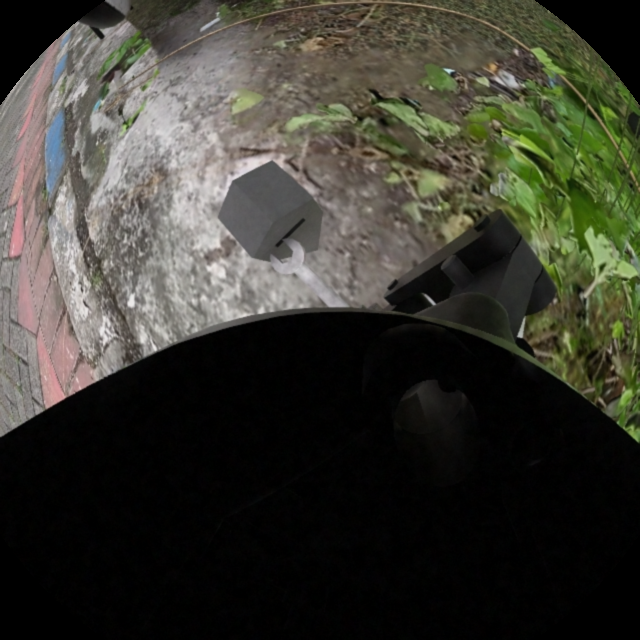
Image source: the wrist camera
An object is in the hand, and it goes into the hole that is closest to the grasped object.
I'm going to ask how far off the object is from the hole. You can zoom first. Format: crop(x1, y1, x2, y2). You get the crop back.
crop(220, 200, 360, 340)
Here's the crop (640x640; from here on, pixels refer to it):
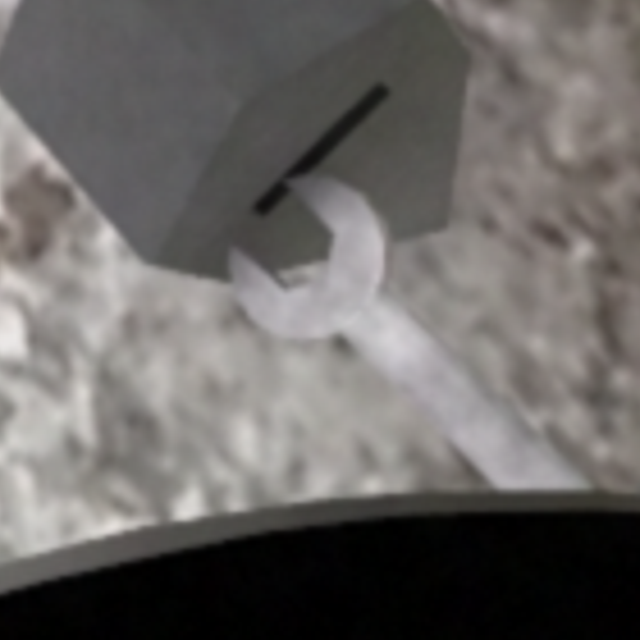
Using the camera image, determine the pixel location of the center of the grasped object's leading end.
(261, 212)
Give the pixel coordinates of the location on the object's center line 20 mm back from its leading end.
(359, 306)
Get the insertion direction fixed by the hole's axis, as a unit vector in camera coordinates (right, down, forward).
[-0.66, -0.75, 0.05]
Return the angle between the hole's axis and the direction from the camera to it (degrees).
68.8
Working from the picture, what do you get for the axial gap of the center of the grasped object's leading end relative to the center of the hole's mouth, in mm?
1
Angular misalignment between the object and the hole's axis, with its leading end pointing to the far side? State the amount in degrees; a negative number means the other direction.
3.4
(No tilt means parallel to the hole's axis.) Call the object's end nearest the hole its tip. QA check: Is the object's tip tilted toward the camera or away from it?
The tip is tilted 3.4° away from the camera.
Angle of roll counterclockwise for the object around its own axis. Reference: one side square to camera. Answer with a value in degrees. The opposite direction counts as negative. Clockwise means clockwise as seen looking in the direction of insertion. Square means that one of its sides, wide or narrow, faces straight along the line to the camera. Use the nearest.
11.7
